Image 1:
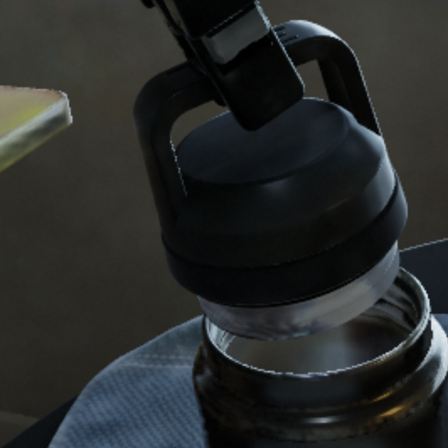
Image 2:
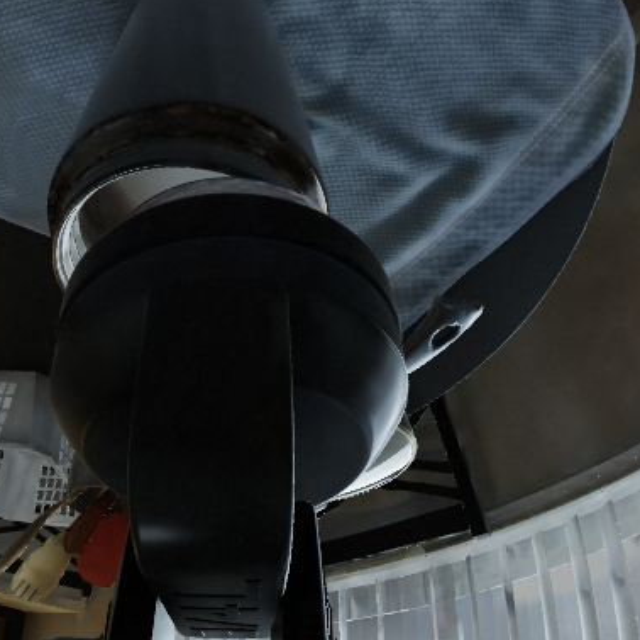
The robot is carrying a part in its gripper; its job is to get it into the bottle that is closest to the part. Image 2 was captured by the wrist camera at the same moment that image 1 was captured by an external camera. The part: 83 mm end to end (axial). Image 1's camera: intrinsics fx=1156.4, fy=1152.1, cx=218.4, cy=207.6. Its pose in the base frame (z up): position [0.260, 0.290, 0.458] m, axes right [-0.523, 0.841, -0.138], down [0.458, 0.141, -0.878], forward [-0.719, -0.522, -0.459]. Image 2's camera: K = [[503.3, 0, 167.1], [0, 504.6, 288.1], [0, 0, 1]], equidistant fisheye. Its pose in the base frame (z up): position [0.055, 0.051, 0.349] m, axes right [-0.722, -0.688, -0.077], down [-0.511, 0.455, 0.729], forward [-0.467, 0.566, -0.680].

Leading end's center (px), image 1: (298, 275)
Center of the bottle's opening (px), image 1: (314, 308)
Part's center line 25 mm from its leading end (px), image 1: (280, 212)
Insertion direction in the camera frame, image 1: [0.14, 0.88, 0.46]
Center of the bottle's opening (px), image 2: (183, 276)
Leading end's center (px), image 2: (228, 292)
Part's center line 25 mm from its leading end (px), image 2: (228, 362)
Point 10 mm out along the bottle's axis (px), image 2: (180, 304)
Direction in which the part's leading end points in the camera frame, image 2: [0.09, -0.63, 0.77]
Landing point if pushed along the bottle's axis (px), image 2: (228, 275)
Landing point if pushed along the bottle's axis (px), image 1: (300, 291)
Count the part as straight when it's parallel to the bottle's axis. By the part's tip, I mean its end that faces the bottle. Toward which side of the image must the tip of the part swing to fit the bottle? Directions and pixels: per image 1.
Left
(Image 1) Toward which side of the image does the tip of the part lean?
Right
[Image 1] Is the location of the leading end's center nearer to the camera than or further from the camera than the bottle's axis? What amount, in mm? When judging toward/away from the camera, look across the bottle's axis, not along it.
Further, 11.7 mm
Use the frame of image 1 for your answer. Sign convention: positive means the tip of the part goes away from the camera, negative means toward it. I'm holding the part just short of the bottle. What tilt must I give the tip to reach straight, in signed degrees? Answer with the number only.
-2
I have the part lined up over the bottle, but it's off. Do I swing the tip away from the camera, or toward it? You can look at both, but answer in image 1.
Toward the camera.
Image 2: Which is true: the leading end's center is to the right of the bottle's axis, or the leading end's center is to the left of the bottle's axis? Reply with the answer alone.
Right
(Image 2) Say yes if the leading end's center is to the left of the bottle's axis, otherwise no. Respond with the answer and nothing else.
No
